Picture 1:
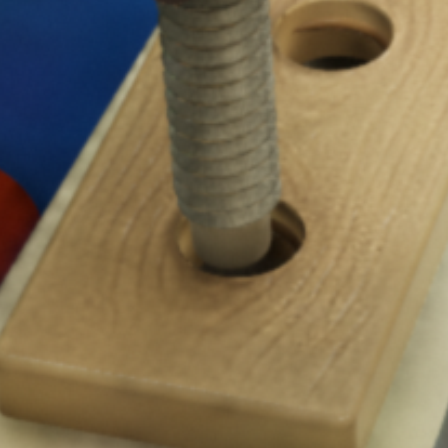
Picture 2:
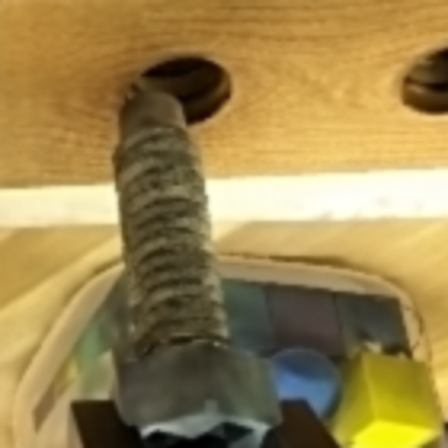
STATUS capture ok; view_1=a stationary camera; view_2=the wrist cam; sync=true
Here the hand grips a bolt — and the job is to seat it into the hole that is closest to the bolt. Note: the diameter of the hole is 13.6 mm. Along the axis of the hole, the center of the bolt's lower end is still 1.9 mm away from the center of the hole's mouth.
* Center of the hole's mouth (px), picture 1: (240, 234)
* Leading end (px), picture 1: (232, 246)
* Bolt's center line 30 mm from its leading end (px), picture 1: (214, 27)
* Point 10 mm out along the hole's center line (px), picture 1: (235, 163)
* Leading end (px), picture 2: (149, 109)
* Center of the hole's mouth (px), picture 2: (179, 94)
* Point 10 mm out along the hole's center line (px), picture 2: (189, 153)
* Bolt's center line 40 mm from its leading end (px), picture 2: (184, 370)
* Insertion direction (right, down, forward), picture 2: [-0.03, -0.87, 0.49]
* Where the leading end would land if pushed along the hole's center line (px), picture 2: (147, 98)
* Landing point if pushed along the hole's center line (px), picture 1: (233, 259)
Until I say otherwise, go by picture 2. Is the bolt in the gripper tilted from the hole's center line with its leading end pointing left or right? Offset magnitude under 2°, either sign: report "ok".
ok
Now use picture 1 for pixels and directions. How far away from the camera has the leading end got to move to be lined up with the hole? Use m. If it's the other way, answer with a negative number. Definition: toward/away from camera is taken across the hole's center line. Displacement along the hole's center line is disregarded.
0.004
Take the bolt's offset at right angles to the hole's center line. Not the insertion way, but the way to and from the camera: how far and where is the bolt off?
4 mm too close to the camera
